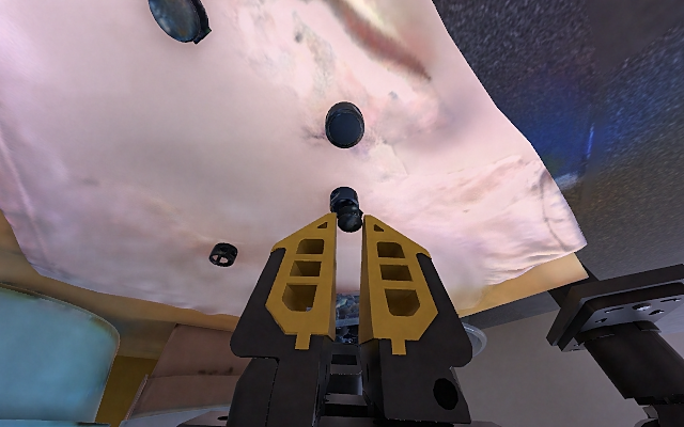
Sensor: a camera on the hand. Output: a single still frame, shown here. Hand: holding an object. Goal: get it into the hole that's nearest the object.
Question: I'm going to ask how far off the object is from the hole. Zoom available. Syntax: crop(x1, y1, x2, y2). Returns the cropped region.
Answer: crop(310, 160, 420, 270)
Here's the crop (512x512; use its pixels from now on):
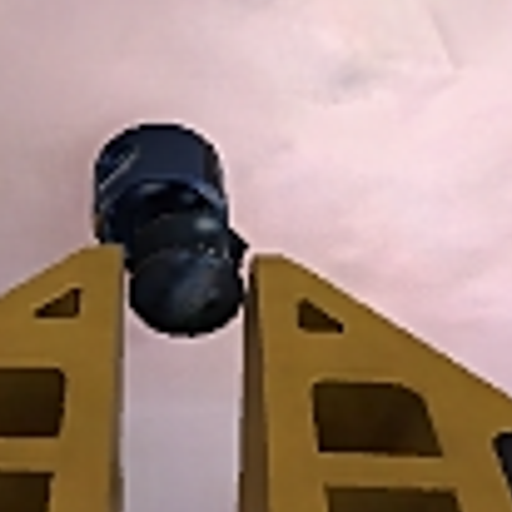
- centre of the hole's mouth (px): (160, 226)
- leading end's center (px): (186, 253)
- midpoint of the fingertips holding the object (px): (185, 279)
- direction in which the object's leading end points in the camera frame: [0.03, -0.66, 0.75]
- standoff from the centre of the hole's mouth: 3.2 mm
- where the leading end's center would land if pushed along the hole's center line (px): (185, 235)

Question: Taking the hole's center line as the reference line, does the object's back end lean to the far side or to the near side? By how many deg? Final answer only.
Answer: near side, 3.1 degrees

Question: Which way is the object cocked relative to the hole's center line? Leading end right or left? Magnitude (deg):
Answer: right, 3.2 degrees

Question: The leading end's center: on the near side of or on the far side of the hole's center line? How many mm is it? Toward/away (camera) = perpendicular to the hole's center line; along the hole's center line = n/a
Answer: far side, 1.6 mm
